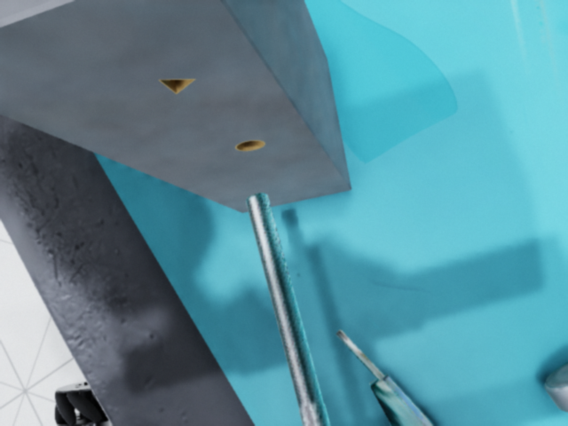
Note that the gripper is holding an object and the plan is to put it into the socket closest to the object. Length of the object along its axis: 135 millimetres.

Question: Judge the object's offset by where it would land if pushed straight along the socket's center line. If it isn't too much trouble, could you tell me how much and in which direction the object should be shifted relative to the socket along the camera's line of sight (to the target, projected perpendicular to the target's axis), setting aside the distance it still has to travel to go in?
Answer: 3 mm toward the camera
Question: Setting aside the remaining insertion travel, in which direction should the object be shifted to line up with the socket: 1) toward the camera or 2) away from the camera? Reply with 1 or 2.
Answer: 1
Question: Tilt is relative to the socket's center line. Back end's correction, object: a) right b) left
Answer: b
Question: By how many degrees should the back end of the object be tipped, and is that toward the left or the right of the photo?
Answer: 6.2°, toward the left.
